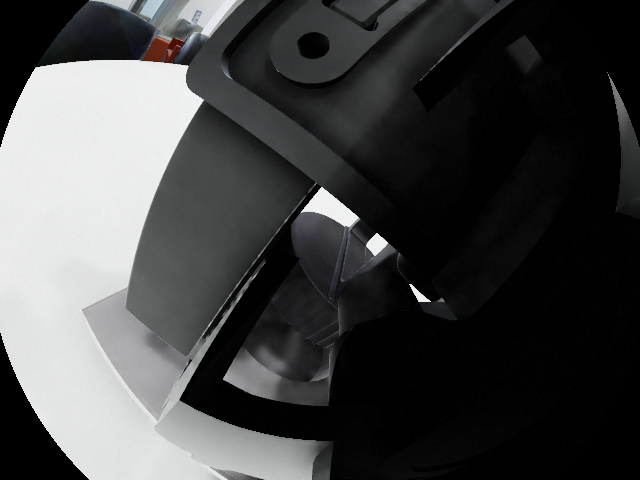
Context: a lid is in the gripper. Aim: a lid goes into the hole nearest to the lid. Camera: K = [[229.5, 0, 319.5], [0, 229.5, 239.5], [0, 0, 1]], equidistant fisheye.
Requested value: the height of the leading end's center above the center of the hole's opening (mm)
14.8

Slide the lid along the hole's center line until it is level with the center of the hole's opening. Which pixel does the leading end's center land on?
(304, 303)

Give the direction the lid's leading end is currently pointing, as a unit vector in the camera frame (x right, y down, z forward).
[-0.62, 0.64, 0.44]

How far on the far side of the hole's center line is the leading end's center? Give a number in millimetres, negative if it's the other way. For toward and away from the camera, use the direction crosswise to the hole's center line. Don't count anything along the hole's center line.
10.7

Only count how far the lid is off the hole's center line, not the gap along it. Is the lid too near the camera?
No

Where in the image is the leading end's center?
(321, 289)

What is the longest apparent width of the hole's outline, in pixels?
142

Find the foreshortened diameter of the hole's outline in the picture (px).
99

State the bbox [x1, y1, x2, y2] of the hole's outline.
[226, 255, 346, 381]

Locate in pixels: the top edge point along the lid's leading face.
(280, 240)

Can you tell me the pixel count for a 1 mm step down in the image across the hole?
1.9

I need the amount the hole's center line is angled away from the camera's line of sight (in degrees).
47

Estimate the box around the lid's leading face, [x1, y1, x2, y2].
[262, 239, 367, 351]

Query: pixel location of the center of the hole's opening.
(294, 312)

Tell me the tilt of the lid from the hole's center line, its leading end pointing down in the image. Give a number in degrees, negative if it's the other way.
1

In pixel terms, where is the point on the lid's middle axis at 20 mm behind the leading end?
(348, 266)

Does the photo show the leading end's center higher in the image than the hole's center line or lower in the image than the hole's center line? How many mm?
0.3 mm higher

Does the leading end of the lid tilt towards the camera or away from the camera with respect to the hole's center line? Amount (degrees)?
0 deg

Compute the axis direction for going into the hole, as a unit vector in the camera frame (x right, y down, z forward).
[-0.63, 0.64, 0.44]

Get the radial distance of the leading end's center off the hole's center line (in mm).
10.7
